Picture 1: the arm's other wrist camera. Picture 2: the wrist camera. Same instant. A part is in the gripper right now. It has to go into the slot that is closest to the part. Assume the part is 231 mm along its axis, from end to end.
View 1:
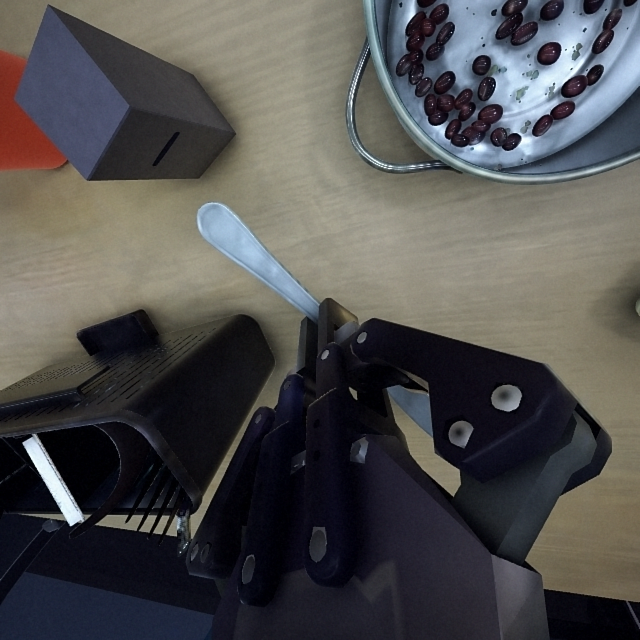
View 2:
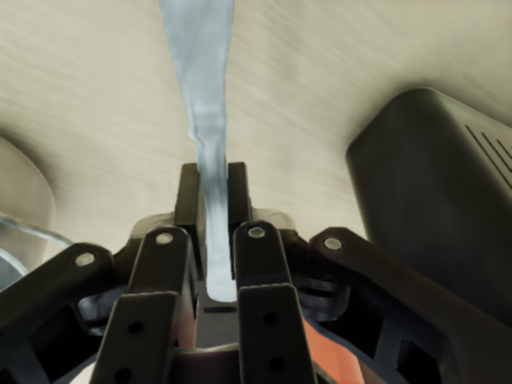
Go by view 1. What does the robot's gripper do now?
Tilt the part's tail end 10.1° to the left, pivoting on its leading end. Move the part 5 mm to the right and 6 mm further from the camera. Then guide it straight in.
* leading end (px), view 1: (199, 209)
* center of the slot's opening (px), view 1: (165, 149)
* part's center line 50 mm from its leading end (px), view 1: (283, 283)
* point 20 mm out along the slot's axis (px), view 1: (196, 187)
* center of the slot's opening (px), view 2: (221, 309)
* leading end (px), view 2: (229, 300)
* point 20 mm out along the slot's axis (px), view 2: (225, 294)
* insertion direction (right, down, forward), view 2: [-0.16, 0.64, 0.75]
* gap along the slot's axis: 30 mm
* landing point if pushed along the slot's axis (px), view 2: (224, 322)
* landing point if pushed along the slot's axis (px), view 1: (151, 149)
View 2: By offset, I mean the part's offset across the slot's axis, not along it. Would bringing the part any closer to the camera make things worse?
Yes
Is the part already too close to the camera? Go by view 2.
Yes
